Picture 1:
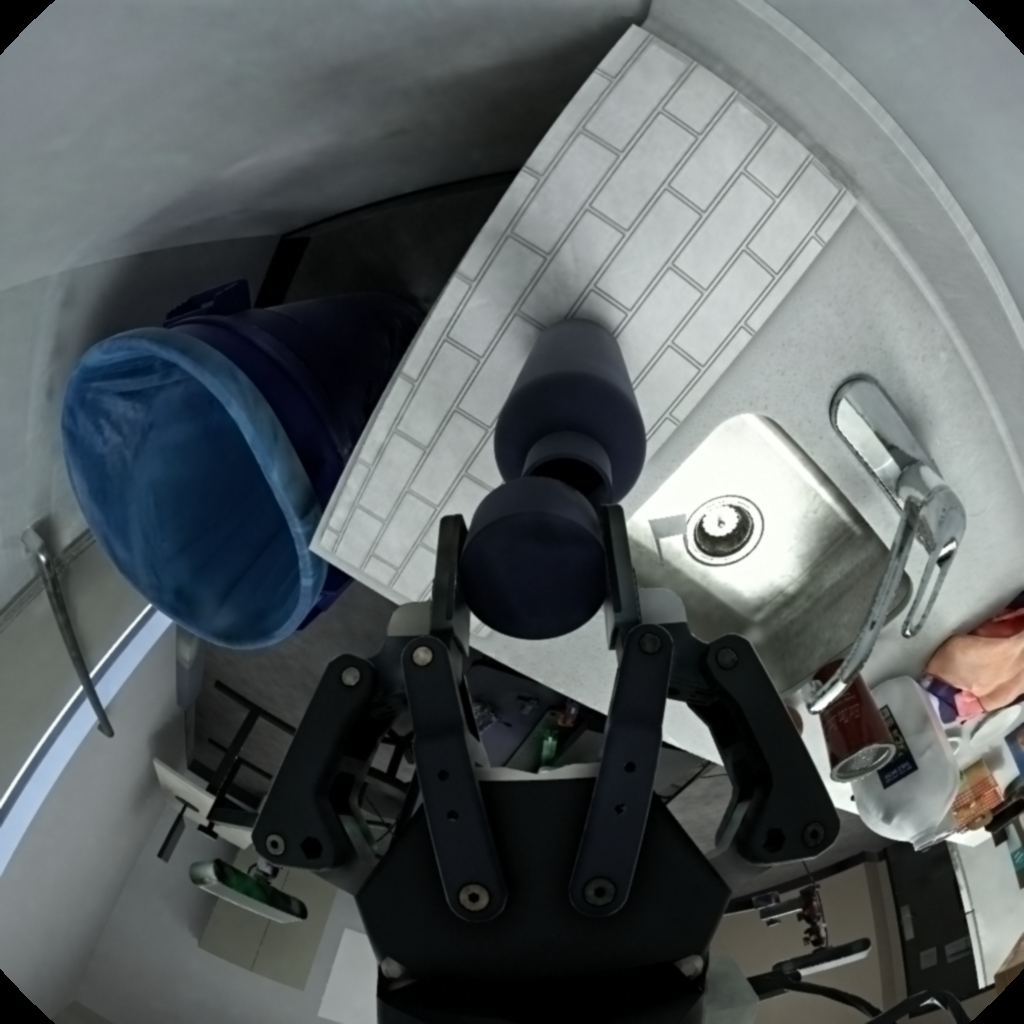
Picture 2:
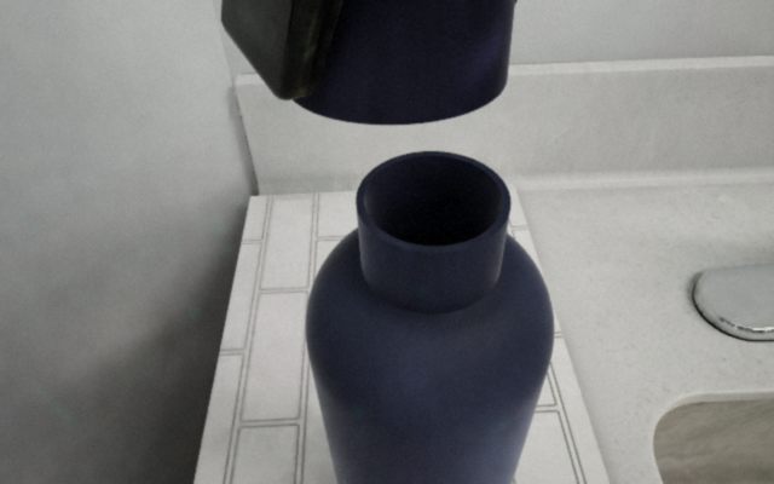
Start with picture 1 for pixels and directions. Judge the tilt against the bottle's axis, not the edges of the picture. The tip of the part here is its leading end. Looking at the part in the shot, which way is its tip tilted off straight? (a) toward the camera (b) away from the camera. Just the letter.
b
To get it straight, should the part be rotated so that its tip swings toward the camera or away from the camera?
Toward the camera
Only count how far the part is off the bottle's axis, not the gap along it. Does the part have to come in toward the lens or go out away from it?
out
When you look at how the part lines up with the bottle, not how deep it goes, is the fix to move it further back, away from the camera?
Yes
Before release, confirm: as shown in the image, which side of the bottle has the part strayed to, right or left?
Left
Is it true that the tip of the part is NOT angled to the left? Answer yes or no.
no
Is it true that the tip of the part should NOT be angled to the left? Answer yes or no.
yes
